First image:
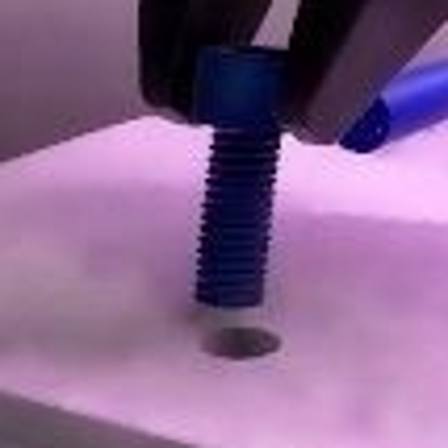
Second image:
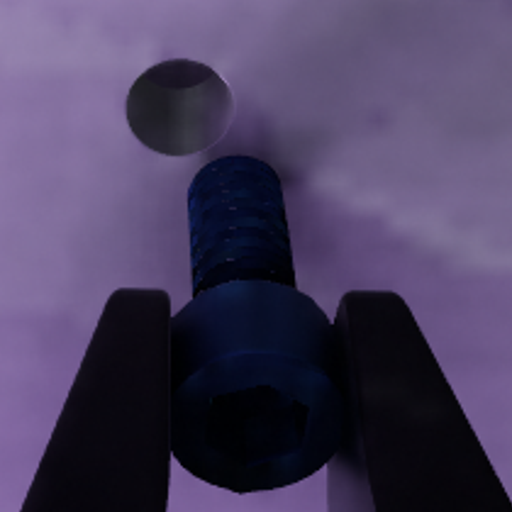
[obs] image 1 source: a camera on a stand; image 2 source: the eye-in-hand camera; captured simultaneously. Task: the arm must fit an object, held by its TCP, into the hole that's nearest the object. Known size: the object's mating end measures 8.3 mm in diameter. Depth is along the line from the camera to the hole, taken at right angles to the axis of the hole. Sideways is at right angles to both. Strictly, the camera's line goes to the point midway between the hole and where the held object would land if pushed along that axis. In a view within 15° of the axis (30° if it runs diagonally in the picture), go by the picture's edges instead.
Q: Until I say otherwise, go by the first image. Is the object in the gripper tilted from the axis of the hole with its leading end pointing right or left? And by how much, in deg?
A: left, 2°

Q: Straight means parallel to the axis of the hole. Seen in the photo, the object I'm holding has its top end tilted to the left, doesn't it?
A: No

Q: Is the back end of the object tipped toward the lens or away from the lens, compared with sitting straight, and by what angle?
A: Away from the lens, 4°

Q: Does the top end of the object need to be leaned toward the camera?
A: Yes

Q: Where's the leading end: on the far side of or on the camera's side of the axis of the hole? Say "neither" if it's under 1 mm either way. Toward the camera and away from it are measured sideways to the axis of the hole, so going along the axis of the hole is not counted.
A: far side

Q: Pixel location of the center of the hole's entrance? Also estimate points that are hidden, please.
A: (238, 341)

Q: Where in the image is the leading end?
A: (229, 299)

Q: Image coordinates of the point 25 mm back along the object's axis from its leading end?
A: (255, 81)

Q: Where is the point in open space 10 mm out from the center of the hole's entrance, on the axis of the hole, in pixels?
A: (243, 254)

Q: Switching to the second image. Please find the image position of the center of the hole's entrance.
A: (180, 109)

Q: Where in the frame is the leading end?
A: (234, 191)

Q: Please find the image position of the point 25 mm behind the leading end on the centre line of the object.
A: (250, 390)

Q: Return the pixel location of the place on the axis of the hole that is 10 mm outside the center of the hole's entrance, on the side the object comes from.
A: (182, 164)

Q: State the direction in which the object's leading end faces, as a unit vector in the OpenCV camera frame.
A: [-0.08, -0.49, 0.87]

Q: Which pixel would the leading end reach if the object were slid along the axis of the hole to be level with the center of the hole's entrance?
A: (233, 182)

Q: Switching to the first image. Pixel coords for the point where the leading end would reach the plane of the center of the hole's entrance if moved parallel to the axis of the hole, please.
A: (228, 313)
